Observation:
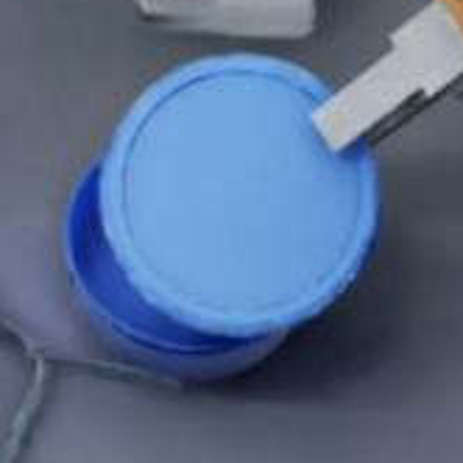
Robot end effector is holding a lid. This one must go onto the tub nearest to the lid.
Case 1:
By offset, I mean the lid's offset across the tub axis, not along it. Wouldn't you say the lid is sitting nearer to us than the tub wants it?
No

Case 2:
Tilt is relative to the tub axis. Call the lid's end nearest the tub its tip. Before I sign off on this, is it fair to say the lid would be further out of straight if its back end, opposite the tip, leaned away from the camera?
No

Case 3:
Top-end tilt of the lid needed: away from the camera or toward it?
The top end needs tilting 11° away from the camera.

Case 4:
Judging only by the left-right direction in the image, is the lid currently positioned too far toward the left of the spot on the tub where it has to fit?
No

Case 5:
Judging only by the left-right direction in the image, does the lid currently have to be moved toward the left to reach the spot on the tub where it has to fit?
Yes

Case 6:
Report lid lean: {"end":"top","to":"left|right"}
{"end":"top","to":"right"}
